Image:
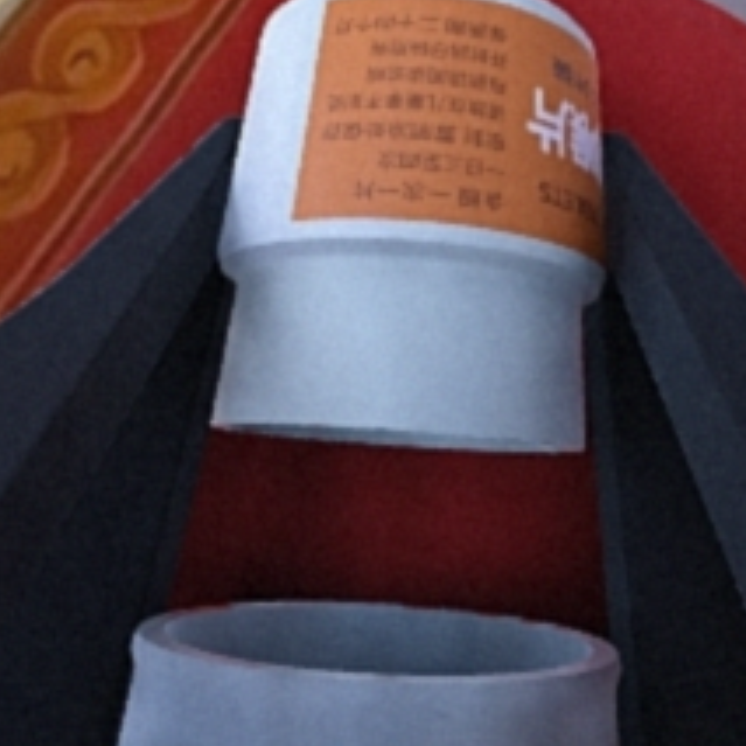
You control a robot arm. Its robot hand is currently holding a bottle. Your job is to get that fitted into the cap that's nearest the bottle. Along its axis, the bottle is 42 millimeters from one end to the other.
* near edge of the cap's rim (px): x=376, y=674
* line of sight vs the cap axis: 83°

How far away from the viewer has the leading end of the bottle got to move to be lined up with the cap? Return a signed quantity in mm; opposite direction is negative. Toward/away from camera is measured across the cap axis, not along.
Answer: 2.3
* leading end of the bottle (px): x=398, y=439
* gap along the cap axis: 14.9 mm
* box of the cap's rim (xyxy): [161, 604, 592, 676]
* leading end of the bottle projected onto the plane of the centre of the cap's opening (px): x=384, y=637
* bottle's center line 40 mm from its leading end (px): x=428, y=62
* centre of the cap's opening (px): x=380, y=633
